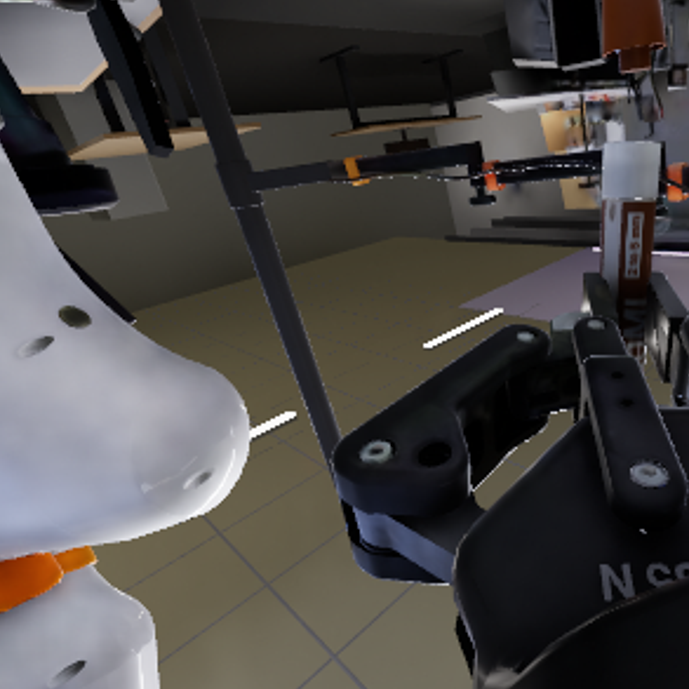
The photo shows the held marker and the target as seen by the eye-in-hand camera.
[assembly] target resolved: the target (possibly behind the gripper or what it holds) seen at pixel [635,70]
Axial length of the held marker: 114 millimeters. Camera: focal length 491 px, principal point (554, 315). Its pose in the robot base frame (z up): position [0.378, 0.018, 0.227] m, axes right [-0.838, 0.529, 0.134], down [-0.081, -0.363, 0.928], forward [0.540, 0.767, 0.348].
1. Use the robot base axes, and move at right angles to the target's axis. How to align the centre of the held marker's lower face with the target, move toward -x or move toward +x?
-x
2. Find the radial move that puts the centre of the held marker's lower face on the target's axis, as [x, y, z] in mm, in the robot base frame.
[-2.5, 0.7, 0.0]
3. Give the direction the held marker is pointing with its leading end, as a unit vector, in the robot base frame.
[-0.09, 0.13, -0.99]
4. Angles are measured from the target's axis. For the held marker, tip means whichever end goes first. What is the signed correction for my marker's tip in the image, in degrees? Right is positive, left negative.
-8°
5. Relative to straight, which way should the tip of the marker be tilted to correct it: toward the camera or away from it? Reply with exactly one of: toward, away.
toward
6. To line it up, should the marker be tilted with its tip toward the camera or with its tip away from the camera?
Tilt it 4° with its tip toward the camera.
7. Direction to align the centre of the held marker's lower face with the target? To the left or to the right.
Right
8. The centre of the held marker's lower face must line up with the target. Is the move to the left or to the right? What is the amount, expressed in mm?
Right, 2.6 mm
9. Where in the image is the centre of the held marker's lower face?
(632, 142)
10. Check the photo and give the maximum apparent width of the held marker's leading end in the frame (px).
58 px
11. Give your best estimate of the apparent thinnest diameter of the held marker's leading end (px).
2 px
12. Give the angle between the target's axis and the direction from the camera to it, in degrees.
85°
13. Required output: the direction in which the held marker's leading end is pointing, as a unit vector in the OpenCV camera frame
[0.01, -0.95, -0.30]
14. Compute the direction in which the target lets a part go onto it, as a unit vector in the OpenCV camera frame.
[-0.13, -0.93, -0.35]
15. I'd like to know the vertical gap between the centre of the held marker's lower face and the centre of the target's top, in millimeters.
20.1 mm
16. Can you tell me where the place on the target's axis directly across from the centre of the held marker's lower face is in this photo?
(640, 141)
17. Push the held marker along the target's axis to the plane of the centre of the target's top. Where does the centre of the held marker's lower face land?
(626, 72)
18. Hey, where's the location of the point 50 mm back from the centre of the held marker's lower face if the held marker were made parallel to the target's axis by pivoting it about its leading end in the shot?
(643, 293)
